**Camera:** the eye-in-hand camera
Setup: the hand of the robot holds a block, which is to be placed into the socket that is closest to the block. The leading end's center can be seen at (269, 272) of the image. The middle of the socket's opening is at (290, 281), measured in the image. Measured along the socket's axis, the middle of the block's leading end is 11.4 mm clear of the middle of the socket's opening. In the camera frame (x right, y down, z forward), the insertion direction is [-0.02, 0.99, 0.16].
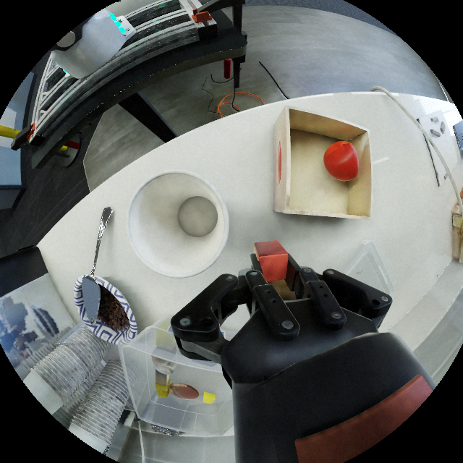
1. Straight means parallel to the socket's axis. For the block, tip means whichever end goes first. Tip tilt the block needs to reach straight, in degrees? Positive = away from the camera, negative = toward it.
-8°

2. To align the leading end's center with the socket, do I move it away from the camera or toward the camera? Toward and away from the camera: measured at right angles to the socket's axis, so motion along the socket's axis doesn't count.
away

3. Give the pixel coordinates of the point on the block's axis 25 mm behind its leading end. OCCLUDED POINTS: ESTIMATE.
(269, 249)

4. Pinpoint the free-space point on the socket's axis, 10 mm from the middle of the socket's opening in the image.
(292, 272)

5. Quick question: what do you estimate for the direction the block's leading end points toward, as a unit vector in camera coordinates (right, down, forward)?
[0.06, 0.96, 0.27]

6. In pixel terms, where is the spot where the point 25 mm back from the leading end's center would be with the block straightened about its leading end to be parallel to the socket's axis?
(271, 248)
